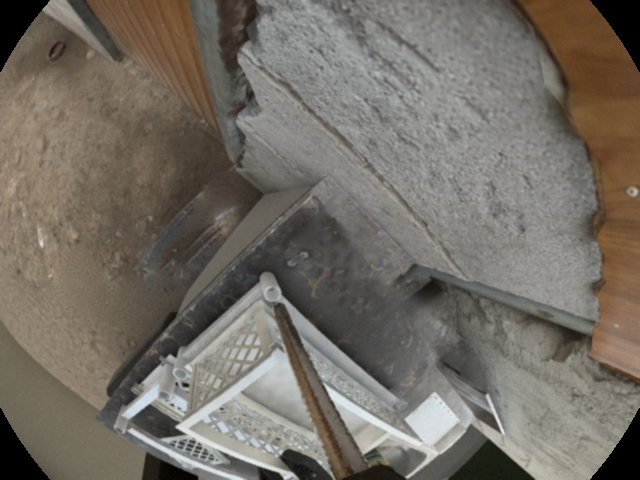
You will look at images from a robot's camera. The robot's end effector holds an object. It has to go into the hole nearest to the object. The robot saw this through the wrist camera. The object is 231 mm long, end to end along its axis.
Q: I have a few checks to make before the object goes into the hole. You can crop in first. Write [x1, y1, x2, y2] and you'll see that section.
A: [230, 270, 330, 370]
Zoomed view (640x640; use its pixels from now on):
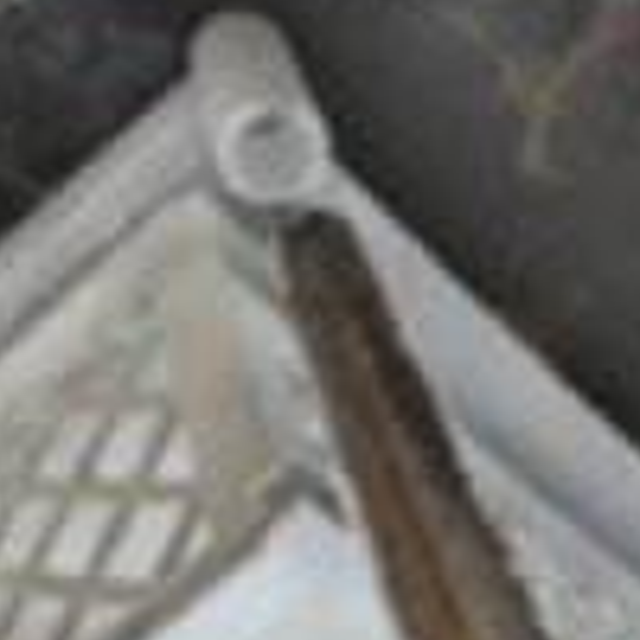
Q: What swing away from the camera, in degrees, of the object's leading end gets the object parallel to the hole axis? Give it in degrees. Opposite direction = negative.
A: -3
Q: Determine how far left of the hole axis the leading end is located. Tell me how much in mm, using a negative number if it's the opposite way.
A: -0.2
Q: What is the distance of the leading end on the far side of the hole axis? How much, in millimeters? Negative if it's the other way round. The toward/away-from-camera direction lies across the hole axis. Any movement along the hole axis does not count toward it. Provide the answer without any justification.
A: +6.5
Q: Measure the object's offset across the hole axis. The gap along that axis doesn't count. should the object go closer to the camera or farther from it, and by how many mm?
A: closer to the camera, 6.5 mm
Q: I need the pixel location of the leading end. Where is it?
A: (312, 251)
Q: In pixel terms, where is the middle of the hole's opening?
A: (273, 153)
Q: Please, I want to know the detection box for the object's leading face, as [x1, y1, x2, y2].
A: [265, 207, 359, 294]
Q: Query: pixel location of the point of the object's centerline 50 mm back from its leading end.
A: (367, 393)
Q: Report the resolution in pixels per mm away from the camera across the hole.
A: 5.1
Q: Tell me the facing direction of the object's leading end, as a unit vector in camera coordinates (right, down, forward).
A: [-0.30, -0.13, 0.95]
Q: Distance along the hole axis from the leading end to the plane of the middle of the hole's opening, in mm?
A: Can't tell exactly from this far: about 24 to 54 mm. A closer look would settle it.
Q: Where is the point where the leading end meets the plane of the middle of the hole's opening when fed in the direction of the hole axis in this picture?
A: (286, 183)
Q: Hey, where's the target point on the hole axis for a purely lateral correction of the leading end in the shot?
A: (298, 219)
